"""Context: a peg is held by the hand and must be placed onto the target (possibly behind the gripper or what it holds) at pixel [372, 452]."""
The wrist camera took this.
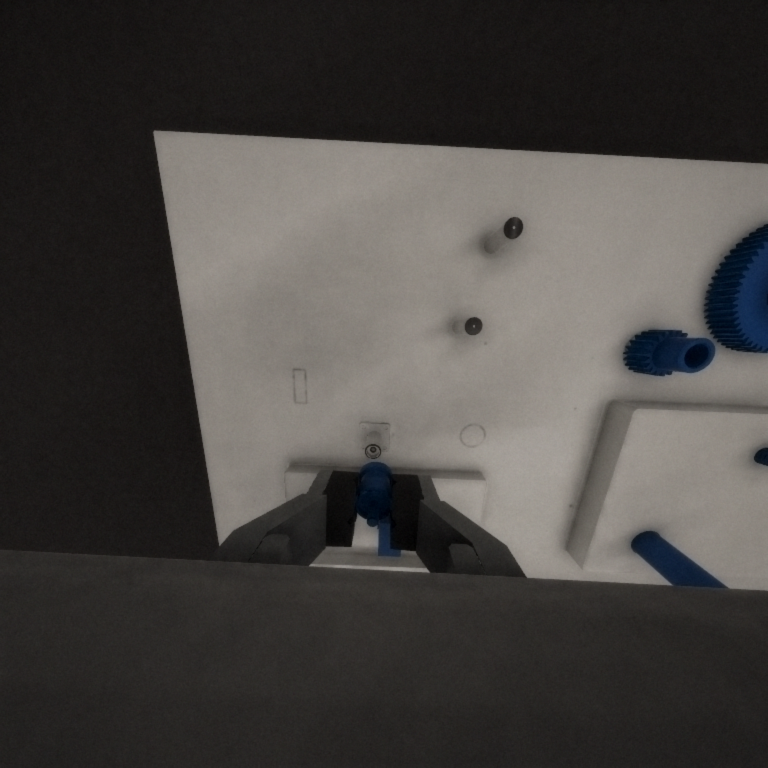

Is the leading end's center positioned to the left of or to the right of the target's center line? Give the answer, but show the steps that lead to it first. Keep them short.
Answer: Leading end at (375, 476), target at (372, 452)
Gap along the axis ≈ 22.6 mm
Pushed straight on, it lands at (377, 448)
Its miss has a component of 4.2 px to the right
Scale that way ≈ 1.97 px/mm
Offset = 4.2 / 1.97 = 2.1 mm
Answer: Right
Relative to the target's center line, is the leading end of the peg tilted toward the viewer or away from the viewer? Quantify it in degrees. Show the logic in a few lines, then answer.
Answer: If it were straight, the peg would be seen about 36° from end-on
It's seen about 36° from end-on
Its tail end leans 36 - 36 = 0°
Answer: 0 degrees
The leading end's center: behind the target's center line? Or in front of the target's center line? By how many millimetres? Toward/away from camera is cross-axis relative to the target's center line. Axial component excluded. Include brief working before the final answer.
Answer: Leading end at (375, 476), target at (372, 452)
Gap along the axis ≈ 22.6 mm
Pushed straight on, it lands at (377, 448)
Its miss has a component of 3.9 px toward the viewer
Scale that way ≈ 1.78 px/mm
Offset = 3.9 / 1.78 = 2.2 mm
Answer: 2.2 mm in front
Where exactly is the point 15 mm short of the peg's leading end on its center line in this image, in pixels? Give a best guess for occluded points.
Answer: (373, 504)
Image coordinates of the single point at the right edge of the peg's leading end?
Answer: (393, 478)
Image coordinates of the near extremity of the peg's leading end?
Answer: (377, 460)
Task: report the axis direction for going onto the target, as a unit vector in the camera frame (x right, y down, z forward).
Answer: [0.00, -0.23, 0.97]
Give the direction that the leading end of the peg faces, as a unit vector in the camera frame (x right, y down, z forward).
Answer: [0.01, -0.23, 0.97]
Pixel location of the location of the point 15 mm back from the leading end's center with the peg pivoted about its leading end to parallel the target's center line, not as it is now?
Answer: (374, 504)
